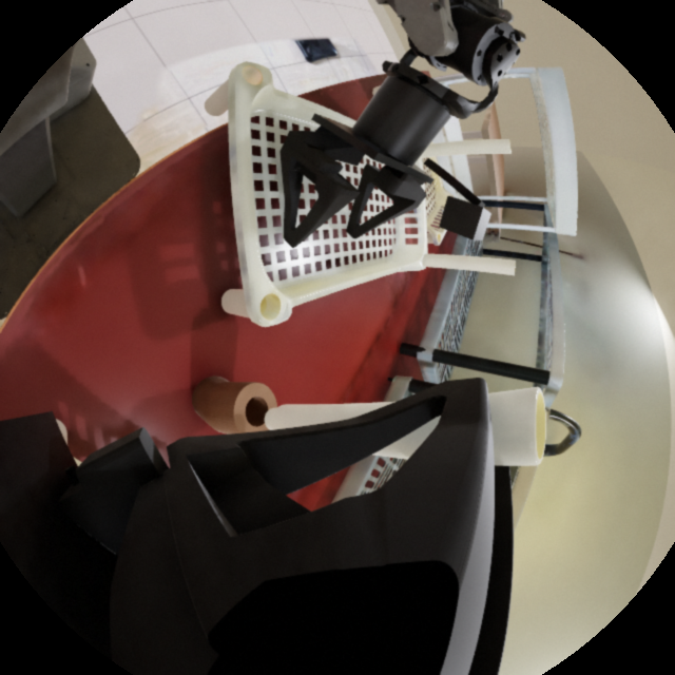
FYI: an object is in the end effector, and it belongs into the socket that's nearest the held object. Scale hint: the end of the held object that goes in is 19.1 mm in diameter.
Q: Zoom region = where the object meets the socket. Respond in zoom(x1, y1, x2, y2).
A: zoom(180, 310, 350, 480)
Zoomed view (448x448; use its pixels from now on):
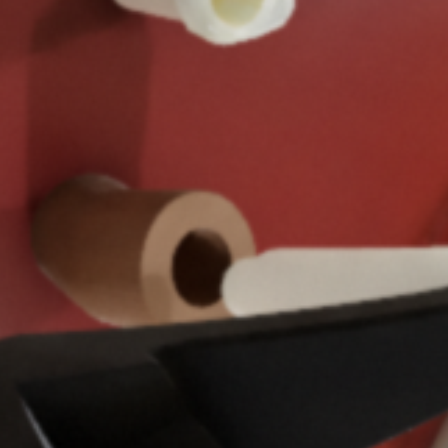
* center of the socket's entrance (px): x=202, y=268
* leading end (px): x=250, y=288
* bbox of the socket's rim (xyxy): [171, 227, 232, 308]
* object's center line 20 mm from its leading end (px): x=291, y=294
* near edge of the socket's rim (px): x=171, y=263
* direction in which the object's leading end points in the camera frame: [-0.63, 0.20, 0.75]
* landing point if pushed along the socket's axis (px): x=200, y=282
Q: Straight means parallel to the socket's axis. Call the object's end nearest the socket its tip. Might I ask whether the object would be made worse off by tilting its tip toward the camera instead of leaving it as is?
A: No
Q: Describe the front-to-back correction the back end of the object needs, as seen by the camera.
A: Leaning away from the camera
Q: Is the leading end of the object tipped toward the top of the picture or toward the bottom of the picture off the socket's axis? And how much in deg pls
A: 0°
